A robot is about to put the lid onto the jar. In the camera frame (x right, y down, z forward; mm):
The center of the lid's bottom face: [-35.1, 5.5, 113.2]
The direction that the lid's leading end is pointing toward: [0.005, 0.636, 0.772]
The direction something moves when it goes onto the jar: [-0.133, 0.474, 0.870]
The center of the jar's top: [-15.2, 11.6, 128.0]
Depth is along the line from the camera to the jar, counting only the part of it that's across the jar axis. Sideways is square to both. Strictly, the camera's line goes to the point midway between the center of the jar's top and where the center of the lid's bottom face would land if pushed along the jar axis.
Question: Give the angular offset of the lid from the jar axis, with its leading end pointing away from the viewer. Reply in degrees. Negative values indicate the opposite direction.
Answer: -12
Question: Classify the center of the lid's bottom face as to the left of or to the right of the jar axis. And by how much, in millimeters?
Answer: left, 22 mm
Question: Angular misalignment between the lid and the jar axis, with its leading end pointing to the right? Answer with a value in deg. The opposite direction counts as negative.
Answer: +5
